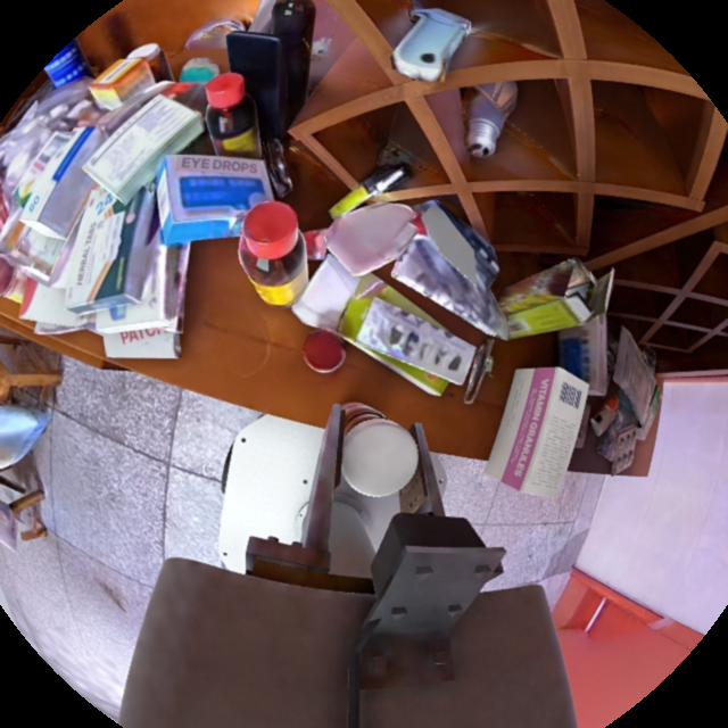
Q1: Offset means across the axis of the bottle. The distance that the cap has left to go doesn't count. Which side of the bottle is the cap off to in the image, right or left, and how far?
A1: Left, 3.7 mm
